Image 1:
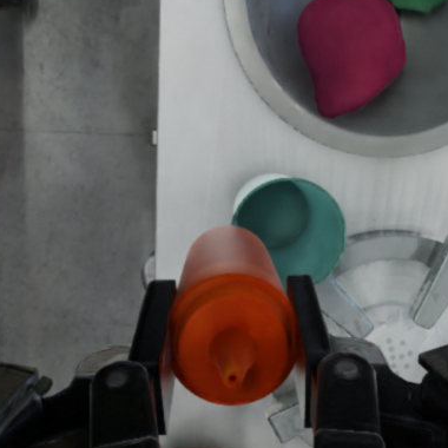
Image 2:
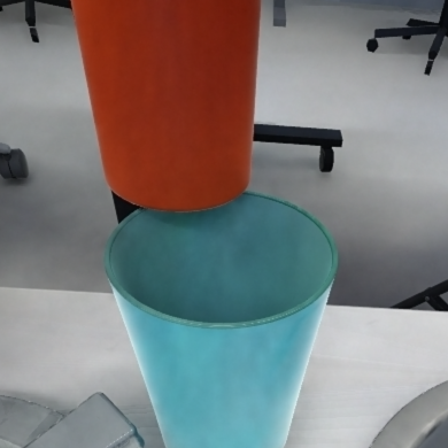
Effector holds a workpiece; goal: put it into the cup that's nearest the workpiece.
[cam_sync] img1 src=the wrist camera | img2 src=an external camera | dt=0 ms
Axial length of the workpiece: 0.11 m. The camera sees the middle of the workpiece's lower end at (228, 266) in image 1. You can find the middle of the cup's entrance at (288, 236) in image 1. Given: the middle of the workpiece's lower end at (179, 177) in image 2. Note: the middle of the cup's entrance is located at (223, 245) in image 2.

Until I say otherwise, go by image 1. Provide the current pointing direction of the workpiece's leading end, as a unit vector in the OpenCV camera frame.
[-0.06, -0.14, 0.99]

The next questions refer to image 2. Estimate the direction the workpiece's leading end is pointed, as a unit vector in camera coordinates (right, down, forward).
[-0.08, 0.70, 0.70]

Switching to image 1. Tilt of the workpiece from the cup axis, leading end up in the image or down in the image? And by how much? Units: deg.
1° down

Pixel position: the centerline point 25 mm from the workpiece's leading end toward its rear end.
(229, 282)

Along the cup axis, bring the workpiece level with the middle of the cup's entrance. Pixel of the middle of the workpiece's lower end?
(228, 265)

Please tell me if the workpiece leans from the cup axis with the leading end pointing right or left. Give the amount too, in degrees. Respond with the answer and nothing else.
1° right

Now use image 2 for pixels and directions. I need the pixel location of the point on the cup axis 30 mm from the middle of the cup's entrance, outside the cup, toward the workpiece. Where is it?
(221, 86)

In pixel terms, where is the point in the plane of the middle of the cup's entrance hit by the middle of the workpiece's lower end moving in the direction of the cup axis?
(180, 185)

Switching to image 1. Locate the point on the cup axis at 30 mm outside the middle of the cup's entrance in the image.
(299, 253)

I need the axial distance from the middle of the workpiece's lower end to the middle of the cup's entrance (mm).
2

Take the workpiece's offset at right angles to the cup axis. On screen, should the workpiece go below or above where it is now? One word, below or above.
above

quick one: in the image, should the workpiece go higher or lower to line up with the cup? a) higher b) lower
a

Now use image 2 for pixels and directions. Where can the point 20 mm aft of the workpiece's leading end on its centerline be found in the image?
(174, 86)
